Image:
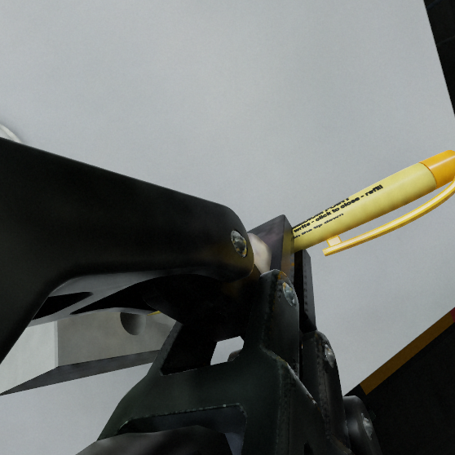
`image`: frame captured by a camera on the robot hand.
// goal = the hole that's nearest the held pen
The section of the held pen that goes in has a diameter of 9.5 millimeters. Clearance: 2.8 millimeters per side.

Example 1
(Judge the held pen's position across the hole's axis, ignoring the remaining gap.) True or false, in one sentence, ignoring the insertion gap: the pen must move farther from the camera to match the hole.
False, it must not move farther from the camera.
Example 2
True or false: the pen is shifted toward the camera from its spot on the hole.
False
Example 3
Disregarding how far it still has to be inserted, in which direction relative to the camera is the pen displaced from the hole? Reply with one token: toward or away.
away
